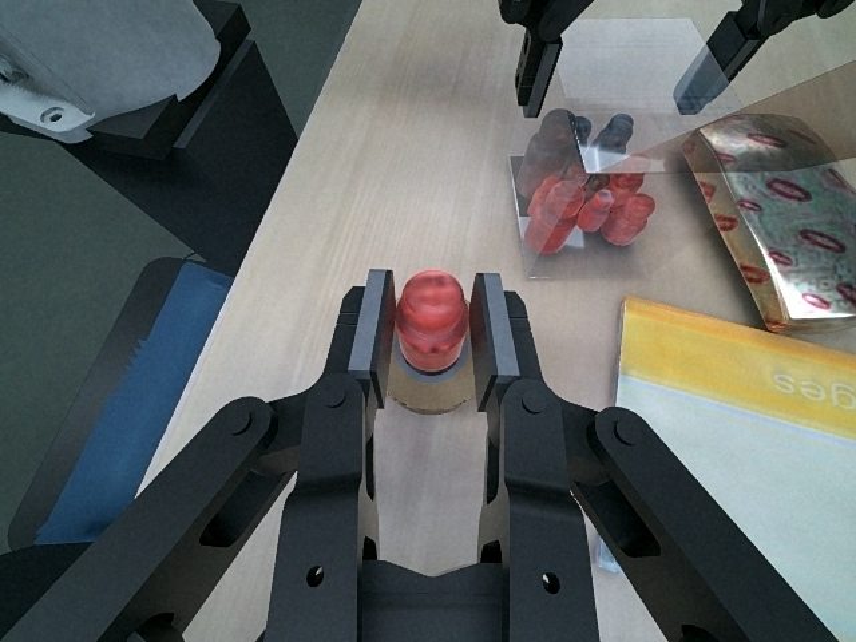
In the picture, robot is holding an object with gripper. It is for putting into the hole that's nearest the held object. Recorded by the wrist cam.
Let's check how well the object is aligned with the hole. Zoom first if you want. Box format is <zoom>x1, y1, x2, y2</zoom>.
<zoom>360, 260, 510, 410</zoom>
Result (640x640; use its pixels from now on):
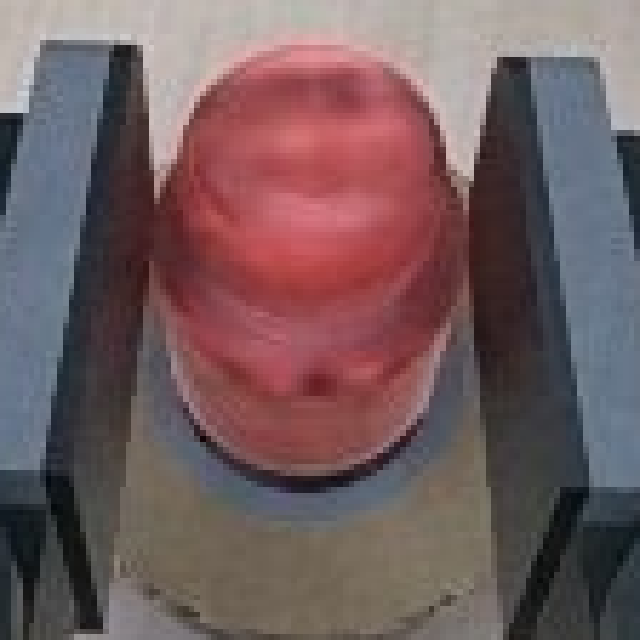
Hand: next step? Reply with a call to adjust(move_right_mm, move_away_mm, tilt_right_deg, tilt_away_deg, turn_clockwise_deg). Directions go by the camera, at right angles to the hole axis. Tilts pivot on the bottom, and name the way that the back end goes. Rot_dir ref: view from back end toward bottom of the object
adjust(0.1, 1.7, 0, 0, 0)
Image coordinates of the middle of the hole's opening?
(305, 365)
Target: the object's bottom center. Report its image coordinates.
(304, 348)
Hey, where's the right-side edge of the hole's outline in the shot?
(434, 368)
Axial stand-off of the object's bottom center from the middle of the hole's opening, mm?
Hard to tell from this far: probably 7 to 24 mm. A closer look would help.
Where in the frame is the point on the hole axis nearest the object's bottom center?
(306, 333)
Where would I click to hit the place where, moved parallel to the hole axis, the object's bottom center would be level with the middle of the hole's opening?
(304, 378)
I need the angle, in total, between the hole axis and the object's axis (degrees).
0.5°
